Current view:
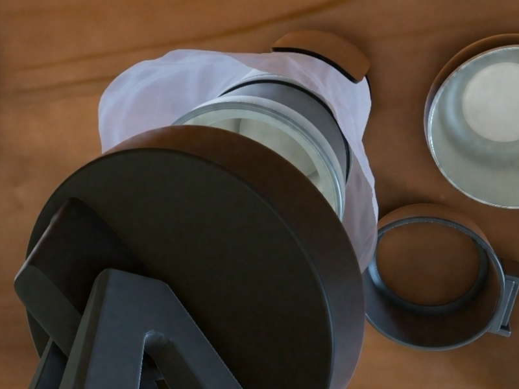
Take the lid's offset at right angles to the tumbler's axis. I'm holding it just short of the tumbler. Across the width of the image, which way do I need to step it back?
To the left.
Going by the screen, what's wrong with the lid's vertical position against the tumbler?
It's high
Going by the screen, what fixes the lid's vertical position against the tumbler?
Bring it lower
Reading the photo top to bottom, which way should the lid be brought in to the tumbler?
Toward the bottom
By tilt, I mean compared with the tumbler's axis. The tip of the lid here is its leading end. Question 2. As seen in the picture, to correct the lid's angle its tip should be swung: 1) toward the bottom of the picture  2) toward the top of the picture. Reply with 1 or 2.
2
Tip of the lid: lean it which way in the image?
Left
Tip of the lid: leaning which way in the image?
Right
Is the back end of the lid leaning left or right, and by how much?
Left, 8°
